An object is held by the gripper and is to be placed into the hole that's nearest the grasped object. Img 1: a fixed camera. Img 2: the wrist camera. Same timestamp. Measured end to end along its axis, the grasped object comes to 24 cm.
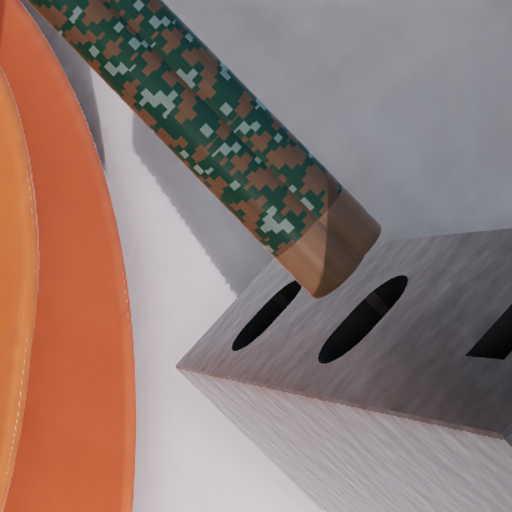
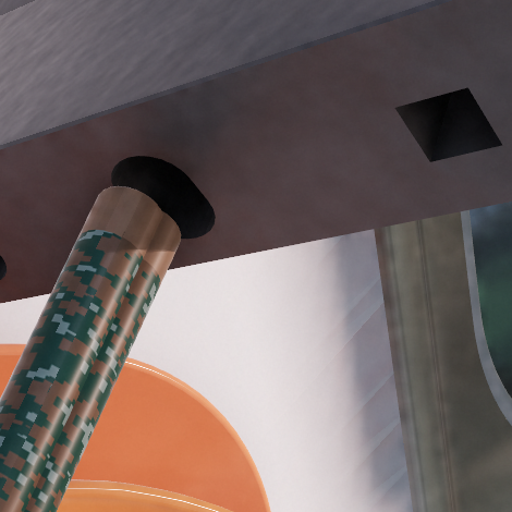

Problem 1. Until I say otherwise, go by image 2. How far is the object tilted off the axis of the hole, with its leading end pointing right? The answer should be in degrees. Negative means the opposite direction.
0.1
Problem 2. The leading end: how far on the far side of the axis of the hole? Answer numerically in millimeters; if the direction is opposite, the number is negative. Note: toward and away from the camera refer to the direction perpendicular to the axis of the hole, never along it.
-4
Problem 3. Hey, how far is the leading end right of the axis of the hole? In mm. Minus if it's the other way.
-2
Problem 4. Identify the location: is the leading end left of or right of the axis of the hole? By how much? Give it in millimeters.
left, 2 mm
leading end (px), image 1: (350, 264)
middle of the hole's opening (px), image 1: (362, 319)
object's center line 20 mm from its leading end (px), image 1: (248, 159)
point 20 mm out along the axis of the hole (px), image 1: (264, 216)
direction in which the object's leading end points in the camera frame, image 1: [0.71, 0.66, 0.25]
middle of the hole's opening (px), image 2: (163, 198)
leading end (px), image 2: (140, 216)
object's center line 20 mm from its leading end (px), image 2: (86, 331)
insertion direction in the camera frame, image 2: [0.36, -0.78, 0.52]
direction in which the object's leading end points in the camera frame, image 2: [0.36, -0.78, 0.51]
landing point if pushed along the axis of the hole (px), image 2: (158, 179)
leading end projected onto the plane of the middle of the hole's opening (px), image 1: (384, 300)
